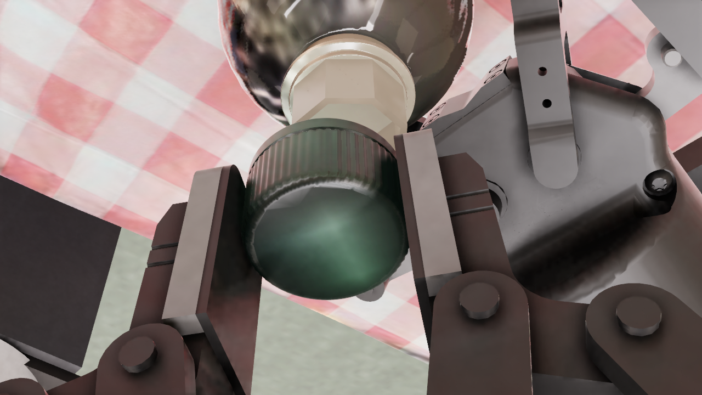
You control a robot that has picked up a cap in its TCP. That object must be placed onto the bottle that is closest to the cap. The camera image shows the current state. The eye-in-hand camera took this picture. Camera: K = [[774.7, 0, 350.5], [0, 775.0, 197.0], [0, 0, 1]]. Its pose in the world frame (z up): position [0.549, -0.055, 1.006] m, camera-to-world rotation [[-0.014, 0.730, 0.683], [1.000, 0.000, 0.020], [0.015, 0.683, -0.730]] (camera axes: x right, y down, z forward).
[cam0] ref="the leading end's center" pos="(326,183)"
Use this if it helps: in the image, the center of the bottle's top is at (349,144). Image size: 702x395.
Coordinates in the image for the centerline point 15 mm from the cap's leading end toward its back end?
(326,235)

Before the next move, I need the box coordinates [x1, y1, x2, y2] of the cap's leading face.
[248, 116, 404, 242]

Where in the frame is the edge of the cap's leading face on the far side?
(327,242)

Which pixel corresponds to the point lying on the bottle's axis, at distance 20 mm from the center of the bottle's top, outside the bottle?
(350,213)

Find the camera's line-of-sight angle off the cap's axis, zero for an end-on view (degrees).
37 degrees

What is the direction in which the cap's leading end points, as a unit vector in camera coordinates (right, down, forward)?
[-0.02, -0.61, 0.79]

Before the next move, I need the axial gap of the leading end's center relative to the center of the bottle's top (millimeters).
11.6 mm

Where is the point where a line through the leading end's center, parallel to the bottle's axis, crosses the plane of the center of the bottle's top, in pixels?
(327,145)

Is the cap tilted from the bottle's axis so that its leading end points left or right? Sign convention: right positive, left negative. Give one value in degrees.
0

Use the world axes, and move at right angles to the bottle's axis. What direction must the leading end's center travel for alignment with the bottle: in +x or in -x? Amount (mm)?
-x, 0.2 mm

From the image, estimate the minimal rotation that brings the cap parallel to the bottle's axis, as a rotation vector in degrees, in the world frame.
[0, 5, 0]

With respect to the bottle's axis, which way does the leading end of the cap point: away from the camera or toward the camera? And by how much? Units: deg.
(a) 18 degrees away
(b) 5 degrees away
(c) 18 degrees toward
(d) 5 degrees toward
b

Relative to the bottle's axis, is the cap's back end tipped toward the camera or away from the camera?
Toward

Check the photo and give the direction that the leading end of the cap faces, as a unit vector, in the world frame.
[0.09, -0.01, -1.00]

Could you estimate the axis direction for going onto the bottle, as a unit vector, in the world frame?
[0.00, 0.00, -1.00]

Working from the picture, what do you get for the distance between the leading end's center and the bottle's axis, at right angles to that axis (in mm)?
4.4 mm
